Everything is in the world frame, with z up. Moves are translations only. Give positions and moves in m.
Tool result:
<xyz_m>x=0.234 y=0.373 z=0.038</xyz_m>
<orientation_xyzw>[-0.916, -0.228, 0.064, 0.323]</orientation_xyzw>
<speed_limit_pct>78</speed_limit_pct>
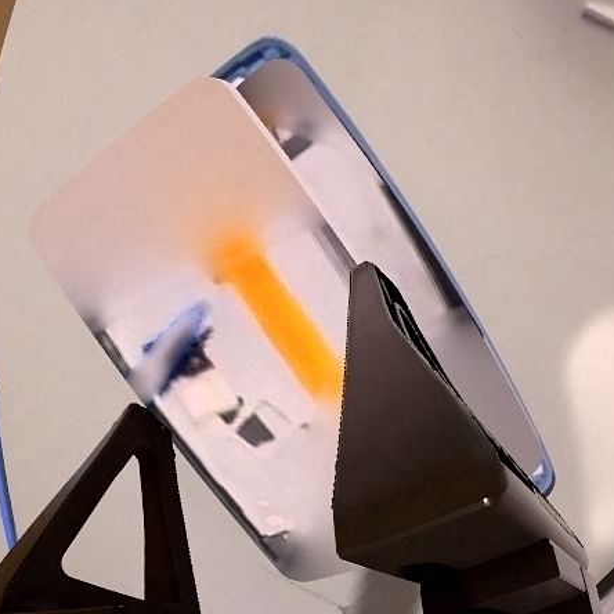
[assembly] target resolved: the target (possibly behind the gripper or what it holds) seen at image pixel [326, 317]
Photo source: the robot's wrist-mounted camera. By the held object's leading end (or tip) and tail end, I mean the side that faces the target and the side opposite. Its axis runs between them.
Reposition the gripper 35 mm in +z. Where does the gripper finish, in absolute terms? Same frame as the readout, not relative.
x=0.234 y=0.373 z=0.073
